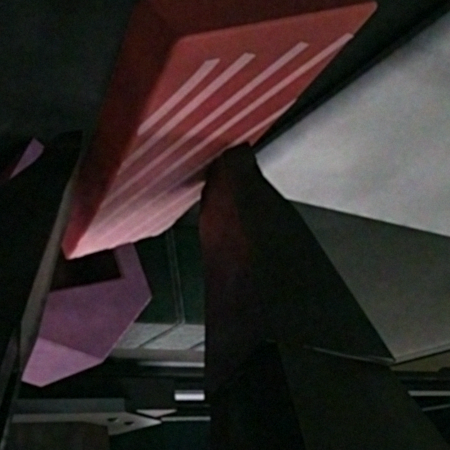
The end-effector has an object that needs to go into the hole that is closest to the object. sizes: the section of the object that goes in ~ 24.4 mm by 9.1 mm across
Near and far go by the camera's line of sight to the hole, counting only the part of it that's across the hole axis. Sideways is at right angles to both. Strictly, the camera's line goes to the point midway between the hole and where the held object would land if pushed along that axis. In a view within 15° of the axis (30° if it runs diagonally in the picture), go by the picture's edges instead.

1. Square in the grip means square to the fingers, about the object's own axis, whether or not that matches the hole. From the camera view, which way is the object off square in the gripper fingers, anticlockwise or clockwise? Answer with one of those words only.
anticlockwise
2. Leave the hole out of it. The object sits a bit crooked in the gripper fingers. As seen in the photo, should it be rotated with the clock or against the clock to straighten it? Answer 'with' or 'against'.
with
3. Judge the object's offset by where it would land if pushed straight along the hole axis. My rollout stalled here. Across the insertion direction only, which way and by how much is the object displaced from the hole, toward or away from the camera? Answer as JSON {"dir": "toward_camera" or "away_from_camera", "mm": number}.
{"dir": "away_from_camera", "mm": 3}
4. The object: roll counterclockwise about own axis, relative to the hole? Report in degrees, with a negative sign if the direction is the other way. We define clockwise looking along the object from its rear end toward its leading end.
1
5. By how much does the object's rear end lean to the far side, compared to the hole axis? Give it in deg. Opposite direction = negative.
-22
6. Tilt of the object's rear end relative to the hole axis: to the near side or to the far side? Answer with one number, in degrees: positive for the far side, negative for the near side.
-22
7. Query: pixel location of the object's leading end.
[109, 230]
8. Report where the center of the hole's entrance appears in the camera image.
[72, 262]
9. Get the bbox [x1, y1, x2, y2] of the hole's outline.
[18, 235, 122, 294]
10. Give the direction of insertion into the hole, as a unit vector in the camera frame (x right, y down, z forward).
[-0.52, 0.41, 0.75]
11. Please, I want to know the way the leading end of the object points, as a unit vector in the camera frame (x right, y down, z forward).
[-0.17, 0.32, 0.93]
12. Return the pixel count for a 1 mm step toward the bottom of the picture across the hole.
4.0
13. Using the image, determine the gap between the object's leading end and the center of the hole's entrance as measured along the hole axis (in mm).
15
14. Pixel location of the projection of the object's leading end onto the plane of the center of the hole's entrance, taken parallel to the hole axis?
[77, 252]
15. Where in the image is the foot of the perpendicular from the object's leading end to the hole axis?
[103, 240]
